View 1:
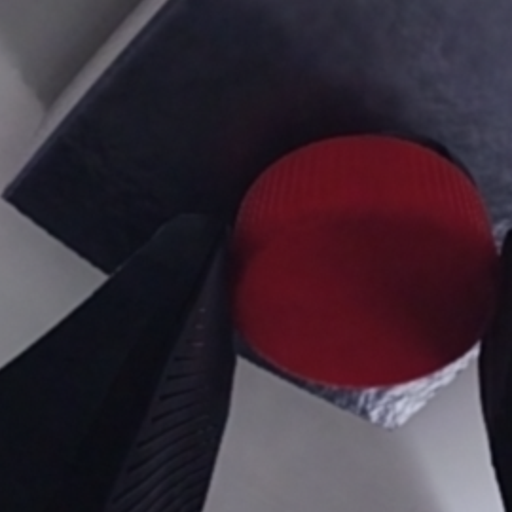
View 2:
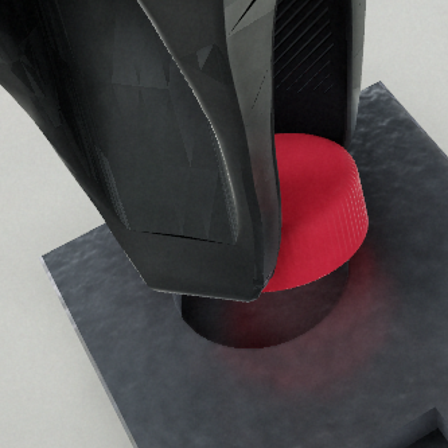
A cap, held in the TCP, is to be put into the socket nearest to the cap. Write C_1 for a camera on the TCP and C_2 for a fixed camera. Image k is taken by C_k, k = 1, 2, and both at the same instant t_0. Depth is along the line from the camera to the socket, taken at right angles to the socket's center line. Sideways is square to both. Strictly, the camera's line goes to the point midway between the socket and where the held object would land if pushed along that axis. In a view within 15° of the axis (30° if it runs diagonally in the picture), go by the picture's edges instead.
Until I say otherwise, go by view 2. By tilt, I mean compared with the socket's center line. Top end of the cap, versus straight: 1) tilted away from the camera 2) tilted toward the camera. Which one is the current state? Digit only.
1
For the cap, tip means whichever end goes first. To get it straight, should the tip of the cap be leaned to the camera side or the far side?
Lean it 17° to the far side.
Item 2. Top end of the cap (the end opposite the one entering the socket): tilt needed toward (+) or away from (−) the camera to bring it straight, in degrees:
17°
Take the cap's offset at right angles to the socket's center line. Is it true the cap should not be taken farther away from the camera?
Yes
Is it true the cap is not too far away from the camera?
No
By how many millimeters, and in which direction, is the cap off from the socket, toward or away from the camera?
1.2 mm away from the camera
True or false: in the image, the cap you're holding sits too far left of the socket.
False
